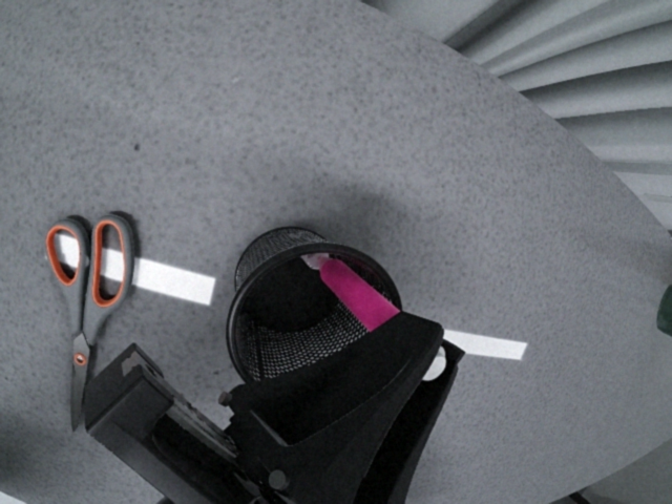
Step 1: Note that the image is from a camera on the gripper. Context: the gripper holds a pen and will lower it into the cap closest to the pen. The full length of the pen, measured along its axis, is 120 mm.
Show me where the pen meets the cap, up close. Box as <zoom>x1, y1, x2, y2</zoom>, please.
<zoom>260, 210, 370, 320</zoom>
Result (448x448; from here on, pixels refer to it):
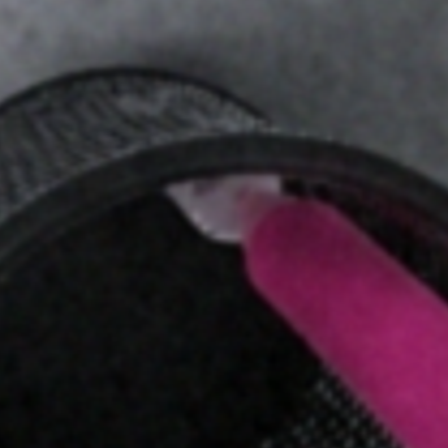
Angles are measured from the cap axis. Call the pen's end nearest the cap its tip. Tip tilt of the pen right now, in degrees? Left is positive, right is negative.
+7°
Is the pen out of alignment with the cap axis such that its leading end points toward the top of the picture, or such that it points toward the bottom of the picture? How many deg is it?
8 deg up
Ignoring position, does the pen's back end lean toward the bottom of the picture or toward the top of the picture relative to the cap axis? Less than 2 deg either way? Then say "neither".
down
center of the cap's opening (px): [236, 192]
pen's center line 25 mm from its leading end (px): [303, 255]
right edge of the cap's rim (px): [280, 189]
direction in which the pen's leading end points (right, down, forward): [-0.38, -0.32, 0.87]
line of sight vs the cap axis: 18 deg
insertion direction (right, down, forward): [-0.27, -0.19, 0.94]
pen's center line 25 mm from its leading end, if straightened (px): [283, 234]
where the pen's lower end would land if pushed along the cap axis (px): [236, 191]
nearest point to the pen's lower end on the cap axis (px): [241, 197]
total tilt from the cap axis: 11 deg
